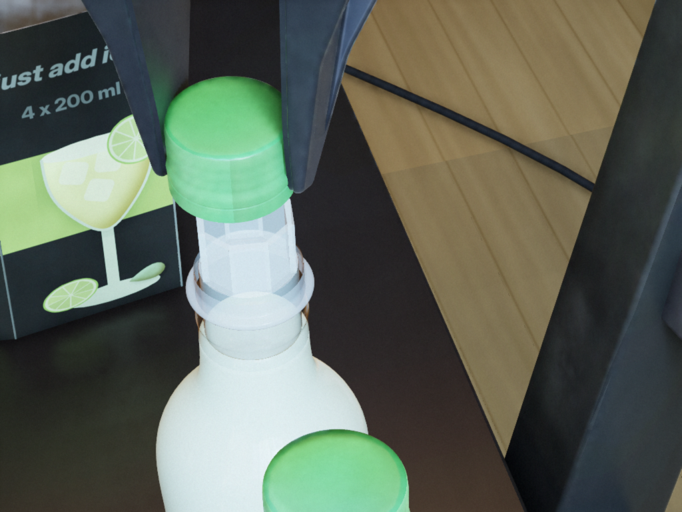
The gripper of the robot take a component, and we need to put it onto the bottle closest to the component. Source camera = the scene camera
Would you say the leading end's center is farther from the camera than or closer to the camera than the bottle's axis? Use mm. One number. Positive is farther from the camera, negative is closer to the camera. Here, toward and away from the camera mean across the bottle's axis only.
+3.6

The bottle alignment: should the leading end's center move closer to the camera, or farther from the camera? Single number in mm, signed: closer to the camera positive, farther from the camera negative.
+3.6

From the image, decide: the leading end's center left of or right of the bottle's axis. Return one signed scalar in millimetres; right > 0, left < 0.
-1.6

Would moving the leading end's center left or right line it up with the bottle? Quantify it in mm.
Right, 1.6 mm

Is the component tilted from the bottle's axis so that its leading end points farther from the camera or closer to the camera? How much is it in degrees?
Farther, 3°

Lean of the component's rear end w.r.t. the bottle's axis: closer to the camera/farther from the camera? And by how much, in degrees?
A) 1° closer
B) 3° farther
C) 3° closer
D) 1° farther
C

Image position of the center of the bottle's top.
(244, 216)

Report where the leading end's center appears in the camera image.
(232, 178)

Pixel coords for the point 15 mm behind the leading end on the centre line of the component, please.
(228, 121)

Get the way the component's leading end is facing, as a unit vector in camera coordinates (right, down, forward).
[0.02, 0.70, 0.71]

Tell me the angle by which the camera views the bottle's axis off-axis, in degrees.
49°

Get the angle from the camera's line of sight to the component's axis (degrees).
47°

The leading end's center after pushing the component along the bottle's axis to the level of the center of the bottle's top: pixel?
(235, 205)

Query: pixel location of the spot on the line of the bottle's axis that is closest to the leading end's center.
(242, 189)
